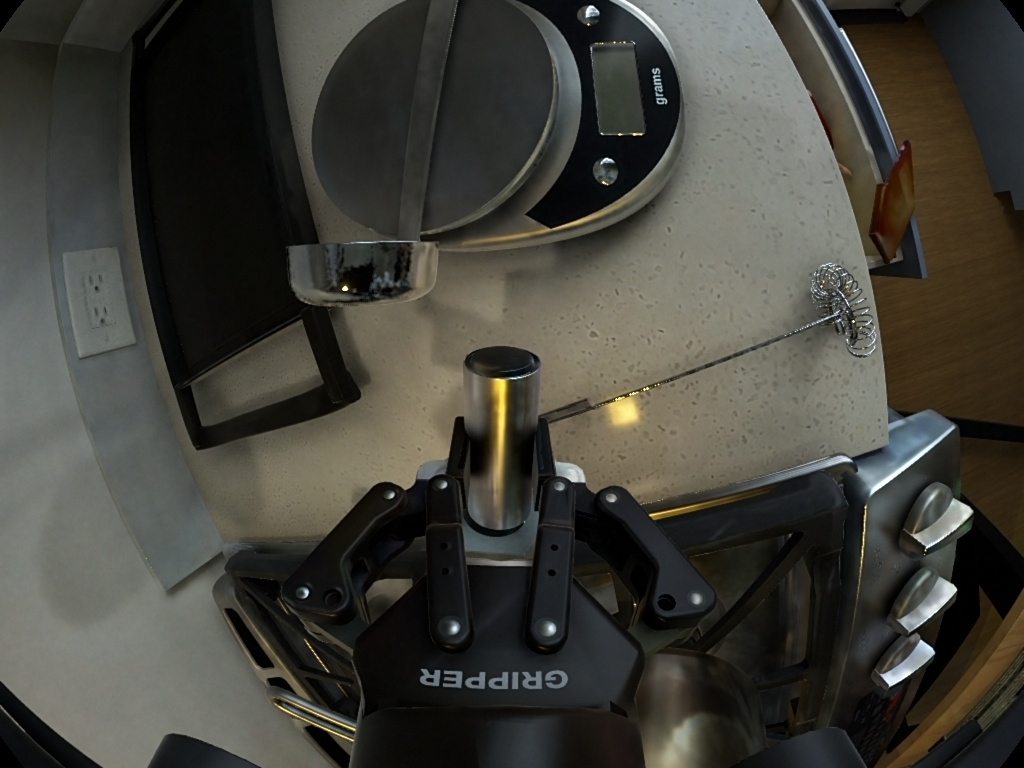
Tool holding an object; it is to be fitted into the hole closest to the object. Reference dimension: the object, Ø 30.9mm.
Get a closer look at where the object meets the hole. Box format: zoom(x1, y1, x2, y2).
zoom(270, 330, 590, 650)
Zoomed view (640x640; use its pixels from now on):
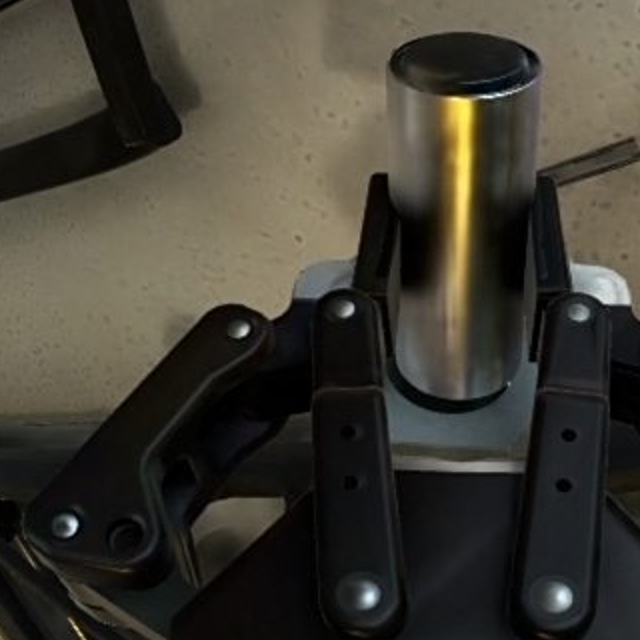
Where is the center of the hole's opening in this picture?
(449, 362)
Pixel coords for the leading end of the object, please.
(458, 354)
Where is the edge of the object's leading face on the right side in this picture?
(521, 357)
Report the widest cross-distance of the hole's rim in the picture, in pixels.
128
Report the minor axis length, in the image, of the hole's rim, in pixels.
97
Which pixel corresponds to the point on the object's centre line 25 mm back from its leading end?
(460, 276)
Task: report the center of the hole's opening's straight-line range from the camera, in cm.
21.6 cm
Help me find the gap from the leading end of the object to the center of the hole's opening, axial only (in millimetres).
3.8
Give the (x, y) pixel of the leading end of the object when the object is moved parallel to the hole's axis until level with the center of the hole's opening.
(457, 363)
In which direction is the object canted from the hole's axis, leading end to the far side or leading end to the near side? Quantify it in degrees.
5 degrees to the near side
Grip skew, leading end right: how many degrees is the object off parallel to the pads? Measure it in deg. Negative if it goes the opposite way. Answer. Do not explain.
0
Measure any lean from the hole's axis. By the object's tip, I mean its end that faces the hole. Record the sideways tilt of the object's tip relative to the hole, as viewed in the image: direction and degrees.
Right, 4°
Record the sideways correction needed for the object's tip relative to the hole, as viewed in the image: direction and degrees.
Left, 4°
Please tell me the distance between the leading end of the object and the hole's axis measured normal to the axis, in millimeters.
2.1
